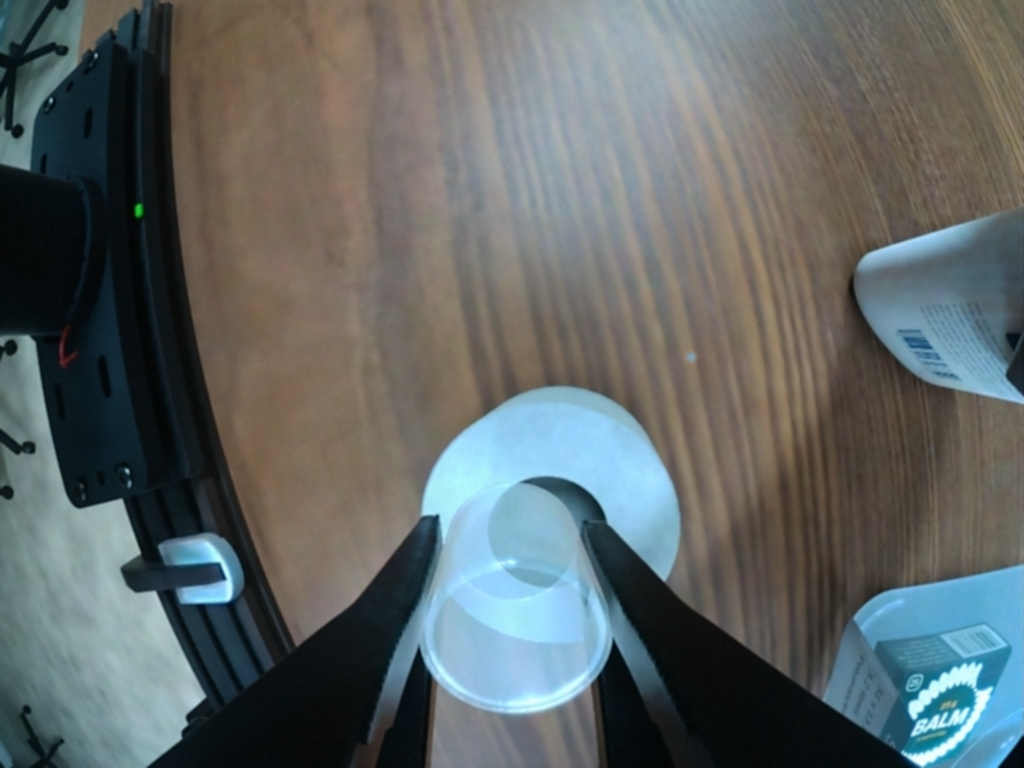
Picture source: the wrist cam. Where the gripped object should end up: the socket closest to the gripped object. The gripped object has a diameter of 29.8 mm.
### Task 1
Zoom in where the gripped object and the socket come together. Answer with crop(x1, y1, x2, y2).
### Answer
crop(360, 350, 680, 670)
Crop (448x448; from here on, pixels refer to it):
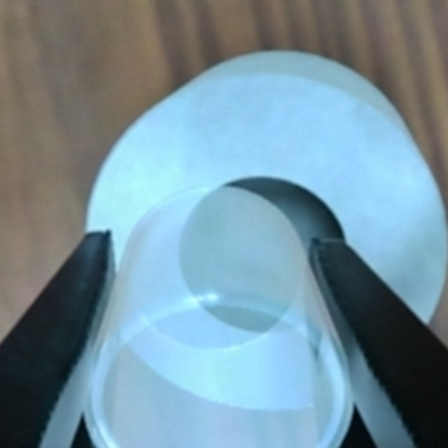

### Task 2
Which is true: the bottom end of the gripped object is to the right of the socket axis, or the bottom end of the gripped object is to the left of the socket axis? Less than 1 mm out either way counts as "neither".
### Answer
Left

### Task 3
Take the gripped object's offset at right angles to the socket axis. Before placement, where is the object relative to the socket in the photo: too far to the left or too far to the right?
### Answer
It's too far to the left.
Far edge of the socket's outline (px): [237, 328]
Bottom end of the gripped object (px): [214, 272]
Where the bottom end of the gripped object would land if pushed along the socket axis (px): [226, 243]
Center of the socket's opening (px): [262, 257]
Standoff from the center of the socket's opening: 13.8 mm
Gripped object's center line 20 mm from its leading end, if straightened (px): [190, 328]
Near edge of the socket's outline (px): [288, 180]

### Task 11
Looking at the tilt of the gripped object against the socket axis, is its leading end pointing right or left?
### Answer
Left
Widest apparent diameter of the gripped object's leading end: 183 px
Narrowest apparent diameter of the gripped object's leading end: 166 px

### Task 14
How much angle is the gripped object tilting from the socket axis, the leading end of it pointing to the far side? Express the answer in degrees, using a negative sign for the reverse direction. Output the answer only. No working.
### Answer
4

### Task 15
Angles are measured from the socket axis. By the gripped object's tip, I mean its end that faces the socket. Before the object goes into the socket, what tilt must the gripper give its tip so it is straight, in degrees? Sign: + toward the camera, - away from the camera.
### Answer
+4°
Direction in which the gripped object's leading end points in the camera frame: [-0.01, -0.07, 1.00]
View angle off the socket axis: 22°

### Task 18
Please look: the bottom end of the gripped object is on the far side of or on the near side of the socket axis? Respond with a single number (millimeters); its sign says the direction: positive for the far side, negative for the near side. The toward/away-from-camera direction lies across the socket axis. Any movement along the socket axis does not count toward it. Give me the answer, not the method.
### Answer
-0.5
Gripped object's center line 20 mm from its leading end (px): [215, 326]
